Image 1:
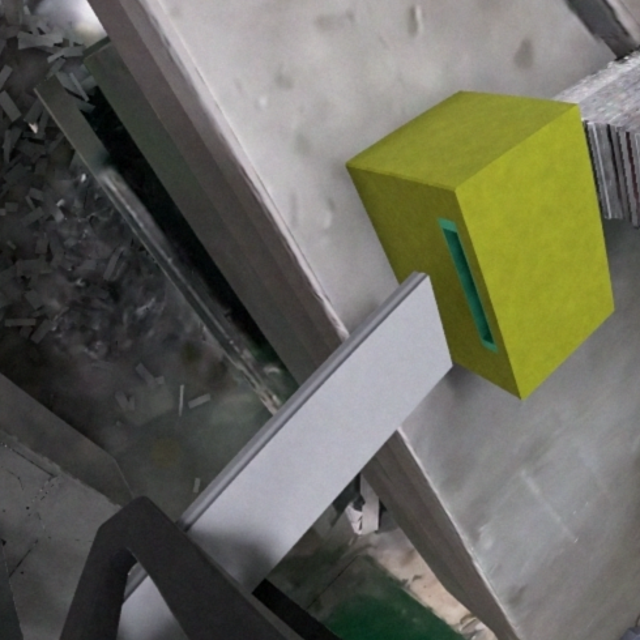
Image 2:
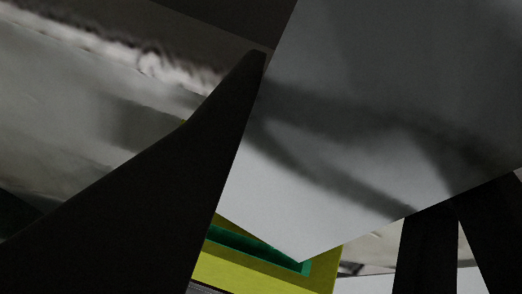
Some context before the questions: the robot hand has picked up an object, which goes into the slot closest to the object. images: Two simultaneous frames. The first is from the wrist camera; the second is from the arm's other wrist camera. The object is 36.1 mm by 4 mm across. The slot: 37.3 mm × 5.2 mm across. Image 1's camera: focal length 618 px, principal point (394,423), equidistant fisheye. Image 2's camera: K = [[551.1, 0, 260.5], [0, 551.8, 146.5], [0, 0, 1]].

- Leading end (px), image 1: (435,321)
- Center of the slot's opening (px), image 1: (470,289)
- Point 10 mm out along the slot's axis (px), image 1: (442,313)
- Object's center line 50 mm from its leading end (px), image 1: (300,467)
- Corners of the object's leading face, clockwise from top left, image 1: (415,269), (428,275), (452,366), (441,359)
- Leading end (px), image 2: (255,229)
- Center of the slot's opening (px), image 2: (253,248)
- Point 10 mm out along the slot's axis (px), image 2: (260,241)
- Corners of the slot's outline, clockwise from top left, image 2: (205,222), (304,259), (300,273), (200,236)
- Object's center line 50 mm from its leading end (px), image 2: (291,195)
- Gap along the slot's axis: 11.2 mm
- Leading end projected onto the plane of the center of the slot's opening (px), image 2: (247,237)
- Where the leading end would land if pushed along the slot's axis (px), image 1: (466,295)
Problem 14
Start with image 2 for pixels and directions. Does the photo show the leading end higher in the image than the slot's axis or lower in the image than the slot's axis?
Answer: Higher
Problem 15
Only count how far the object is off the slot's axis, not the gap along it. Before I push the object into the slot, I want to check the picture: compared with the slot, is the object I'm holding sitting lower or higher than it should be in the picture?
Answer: higher
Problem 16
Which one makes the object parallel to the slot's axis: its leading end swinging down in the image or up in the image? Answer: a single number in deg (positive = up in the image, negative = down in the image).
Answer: -5
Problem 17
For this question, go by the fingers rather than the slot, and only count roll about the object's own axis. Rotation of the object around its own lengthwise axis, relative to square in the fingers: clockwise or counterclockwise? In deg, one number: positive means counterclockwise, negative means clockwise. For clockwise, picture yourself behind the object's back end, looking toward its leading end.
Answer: -14
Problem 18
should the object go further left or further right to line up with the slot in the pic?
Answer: further right
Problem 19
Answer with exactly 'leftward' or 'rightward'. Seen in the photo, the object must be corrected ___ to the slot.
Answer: rightward
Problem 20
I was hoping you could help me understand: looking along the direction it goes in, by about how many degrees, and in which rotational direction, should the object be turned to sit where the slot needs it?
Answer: 12° counterclockwise
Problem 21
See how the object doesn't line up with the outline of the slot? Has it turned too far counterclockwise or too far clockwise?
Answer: clockwise
